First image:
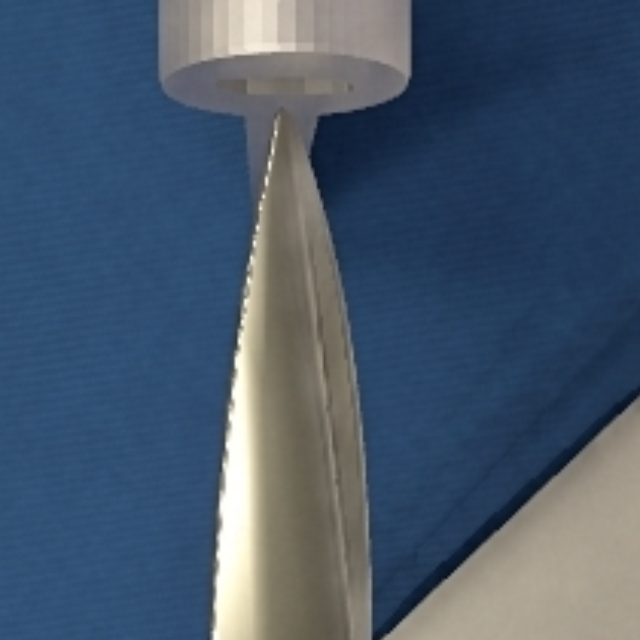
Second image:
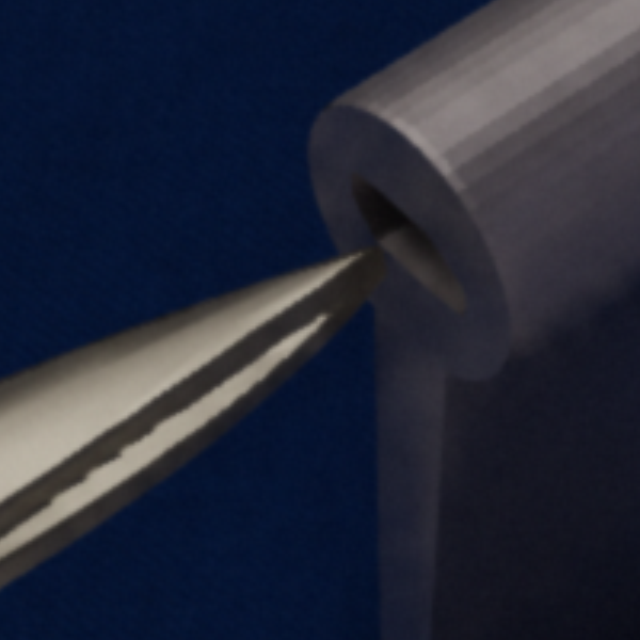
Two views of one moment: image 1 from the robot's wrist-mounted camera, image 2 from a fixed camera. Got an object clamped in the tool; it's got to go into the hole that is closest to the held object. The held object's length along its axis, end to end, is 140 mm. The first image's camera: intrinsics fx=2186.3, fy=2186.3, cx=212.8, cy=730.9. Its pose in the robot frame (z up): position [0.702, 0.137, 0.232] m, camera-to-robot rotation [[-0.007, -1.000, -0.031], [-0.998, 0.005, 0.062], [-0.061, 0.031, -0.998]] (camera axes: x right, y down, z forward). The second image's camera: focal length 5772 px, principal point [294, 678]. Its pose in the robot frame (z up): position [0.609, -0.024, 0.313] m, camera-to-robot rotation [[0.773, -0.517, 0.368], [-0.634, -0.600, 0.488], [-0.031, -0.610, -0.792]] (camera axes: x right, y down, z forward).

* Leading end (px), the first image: [285, 110]
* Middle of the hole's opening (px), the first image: [284, 85]
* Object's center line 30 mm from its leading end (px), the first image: [290, 529]
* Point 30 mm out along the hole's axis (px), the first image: [287, 510]
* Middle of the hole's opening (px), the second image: [408, 243]
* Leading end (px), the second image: [384, 260]
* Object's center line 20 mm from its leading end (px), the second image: [100, 417]
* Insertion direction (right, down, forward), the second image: [0.77, -0.52, 0.37]
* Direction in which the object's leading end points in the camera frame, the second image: [0.77, -0.45, 0.45]
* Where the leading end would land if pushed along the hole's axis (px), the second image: [408, 244]
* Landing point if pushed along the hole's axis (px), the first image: [285, 86]
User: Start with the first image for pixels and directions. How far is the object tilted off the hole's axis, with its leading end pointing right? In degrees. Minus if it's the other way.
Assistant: 0
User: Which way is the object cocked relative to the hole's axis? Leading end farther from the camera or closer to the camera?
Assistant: Farther
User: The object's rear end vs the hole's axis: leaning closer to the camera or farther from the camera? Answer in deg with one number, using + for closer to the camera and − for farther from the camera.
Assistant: 6
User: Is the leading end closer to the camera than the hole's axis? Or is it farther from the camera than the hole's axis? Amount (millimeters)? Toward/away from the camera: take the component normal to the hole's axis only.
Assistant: 0.0 mm
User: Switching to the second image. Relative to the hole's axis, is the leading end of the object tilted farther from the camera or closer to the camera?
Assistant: Farther
